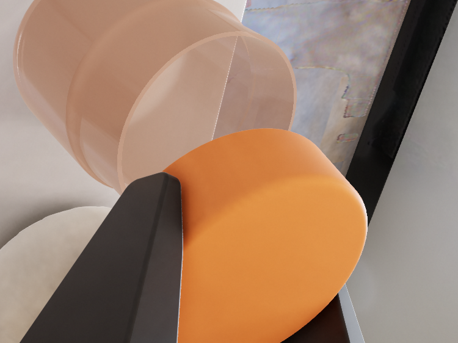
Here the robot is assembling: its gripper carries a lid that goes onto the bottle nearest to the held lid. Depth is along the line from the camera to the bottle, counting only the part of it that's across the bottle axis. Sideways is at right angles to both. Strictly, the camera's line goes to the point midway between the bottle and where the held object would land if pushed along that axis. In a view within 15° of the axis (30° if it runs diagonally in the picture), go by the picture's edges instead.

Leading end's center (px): (230, 226)
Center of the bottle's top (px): (216, 133)
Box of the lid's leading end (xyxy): [111, 128, 329, 312]
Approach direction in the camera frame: [-0.66, -0.42, 0.63]
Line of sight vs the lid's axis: 52 deg
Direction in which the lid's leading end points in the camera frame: [-0.49, -0.52, 0.70]
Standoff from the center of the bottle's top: 7 mm
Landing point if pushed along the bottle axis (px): (213, 211)
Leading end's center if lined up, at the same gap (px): (234, 147)
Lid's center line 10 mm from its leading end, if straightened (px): (256, 251)
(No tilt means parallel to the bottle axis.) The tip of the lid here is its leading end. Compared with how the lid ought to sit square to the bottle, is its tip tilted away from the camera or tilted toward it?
Away from the camera
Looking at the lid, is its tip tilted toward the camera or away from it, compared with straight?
away
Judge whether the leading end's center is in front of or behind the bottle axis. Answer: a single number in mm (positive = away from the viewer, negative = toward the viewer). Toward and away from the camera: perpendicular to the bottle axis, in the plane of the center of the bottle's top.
+17
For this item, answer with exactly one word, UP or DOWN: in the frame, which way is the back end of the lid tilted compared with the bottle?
DOWN
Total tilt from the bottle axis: 12 deg
